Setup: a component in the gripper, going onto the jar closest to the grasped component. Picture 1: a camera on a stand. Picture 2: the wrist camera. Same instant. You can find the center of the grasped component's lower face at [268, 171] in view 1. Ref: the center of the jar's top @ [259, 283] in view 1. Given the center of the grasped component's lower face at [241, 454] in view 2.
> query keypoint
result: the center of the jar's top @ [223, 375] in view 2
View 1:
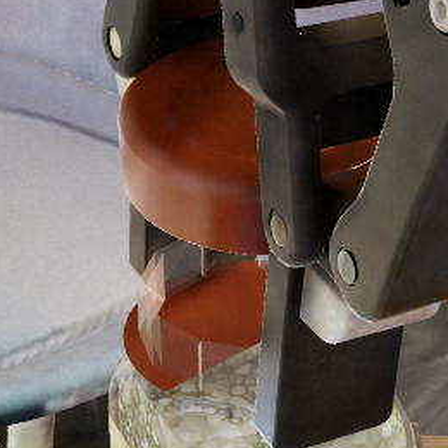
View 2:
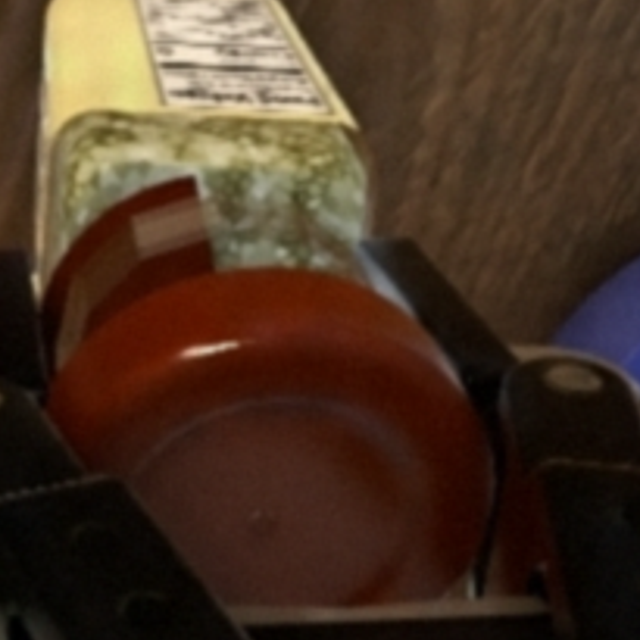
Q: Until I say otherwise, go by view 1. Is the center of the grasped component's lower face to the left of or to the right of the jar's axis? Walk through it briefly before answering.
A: Leading end at [268, 171], jar at [259, 283]
Gap along the axis ≈ 19.9 mm
Pushed straight on, it lands at [268, 277]
Its miss has a component of 8.5 px to the right
Scale that way ≈ 6.26 px/mm
Offset = 8.5 / 6.26 = 1.4 mm
So: Right

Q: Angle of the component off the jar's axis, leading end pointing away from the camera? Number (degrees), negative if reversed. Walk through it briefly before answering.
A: Leading end at [268, 171]
10 mm back along its center line: [267, 117]
If it were straight, that would be at [268, 114]
The difference has a component of 2.2 px nearer to the camera
At about 3.17 px/mm, that's 2.2 / 3.17 = 0.7 mm
Its tail end leans asin(0.7 / 10) = 4° that way, so its leading end points further from the camera
So: +4

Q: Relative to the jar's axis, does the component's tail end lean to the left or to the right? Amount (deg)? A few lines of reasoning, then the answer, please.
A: Leading end at [268, 171]
10 mm back along its center line: [267, 117]
If it were straight, that would be at [268, 114]
The difference has a component of 0.9 px to the left
At about 6.61 px/mm, that's 0.9 / 6.61 = 0.1 mm
Its tail end leans asin(0.1 / 10) = 1° that way, so its leading end points to the right
So: Left, 1 degree

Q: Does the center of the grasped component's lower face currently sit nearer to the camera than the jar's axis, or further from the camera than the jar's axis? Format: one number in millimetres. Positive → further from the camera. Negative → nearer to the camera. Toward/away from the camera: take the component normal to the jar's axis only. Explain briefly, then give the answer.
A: View 1: leading end at [268, 171], jar at [259, 283]
View 2: leading end at [241, 454], jar at [223, 375]
Let g be the gap along the axis, d the offset away from view 1's camera, and s the offset to the right in view 1
s ≈ 1.4 mm
In view 1 it looks 17.4 mm out along the axis: 0.83 g + 0.56 d = 17.4
In view 2 it looks 8.4 mm out along the axis: 0.51 g - 0.59 d - 0.63 s = 8.4
Solving: g = 19.9 mm, d = 1.5 mm
So: +1.5
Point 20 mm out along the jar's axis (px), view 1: [259, 176]
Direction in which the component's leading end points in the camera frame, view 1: [-0.07, 0.78, 0.62]
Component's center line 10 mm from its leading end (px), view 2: [260, 514]
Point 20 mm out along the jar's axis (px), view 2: [248, 470]
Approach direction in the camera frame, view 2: [0.02, -0.47, 0.88]
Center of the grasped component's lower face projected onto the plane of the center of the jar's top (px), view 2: [217, 360]

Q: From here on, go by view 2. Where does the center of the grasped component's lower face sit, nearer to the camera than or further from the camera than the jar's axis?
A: Nearer

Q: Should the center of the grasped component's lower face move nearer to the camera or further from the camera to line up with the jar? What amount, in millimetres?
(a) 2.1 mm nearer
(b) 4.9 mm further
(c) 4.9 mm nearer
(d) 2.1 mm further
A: d

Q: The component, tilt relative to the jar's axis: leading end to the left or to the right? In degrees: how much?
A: Left, 2 degrees

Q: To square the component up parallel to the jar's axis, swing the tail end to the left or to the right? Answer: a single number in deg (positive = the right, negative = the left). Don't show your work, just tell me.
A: -2
